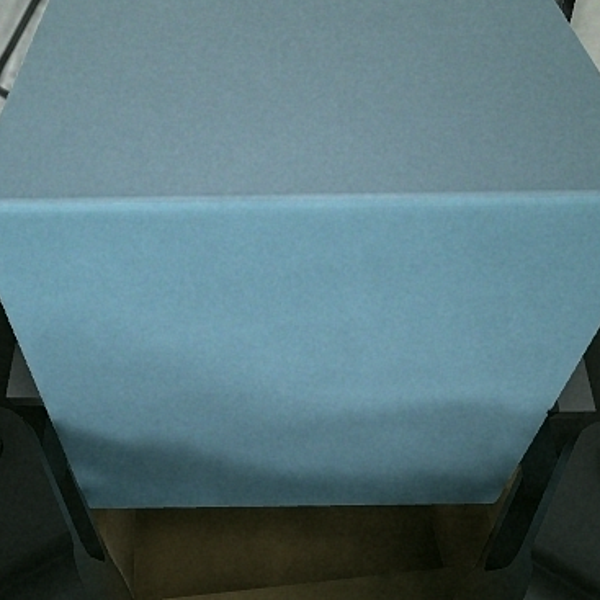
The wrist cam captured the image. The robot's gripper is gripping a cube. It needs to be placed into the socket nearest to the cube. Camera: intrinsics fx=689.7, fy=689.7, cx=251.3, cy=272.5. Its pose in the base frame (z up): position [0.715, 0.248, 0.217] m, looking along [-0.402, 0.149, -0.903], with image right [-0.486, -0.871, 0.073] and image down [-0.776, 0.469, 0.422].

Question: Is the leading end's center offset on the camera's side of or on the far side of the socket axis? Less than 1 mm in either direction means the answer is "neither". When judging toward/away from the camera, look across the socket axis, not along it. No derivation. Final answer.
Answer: far side
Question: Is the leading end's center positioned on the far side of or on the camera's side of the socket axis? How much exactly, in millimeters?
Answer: far side, 3 mm
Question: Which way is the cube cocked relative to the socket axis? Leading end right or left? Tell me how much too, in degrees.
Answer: right, 1 deg
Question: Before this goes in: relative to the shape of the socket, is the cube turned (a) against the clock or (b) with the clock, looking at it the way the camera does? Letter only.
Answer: b
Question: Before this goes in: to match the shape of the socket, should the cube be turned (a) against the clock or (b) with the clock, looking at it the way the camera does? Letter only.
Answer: a
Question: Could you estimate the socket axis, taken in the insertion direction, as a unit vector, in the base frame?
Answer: [-0.82, 0.42, -0.40]
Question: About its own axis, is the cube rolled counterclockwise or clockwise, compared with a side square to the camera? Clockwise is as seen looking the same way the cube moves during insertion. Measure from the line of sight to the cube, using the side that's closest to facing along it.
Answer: counterclockwise
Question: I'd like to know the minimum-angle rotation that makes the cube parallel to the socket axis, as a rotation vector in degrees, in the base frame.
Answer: [0, -1, 0]
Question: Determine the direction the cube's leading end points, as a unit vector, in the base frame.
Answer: [-0.83, 0.41, -0.38]
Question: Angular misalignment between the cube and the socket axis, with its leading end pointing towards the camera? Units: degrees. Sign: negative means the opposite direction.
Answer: 1
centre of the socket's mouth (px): (281, 407)
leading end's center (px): (285, 345)
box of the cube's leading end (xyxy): [88, 225, 497, 511]
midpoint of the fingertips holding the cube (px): (291, 215)
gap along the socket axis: 19 mm
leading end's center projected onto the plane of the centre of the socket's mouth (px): (283, 393)
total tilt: 1 deg
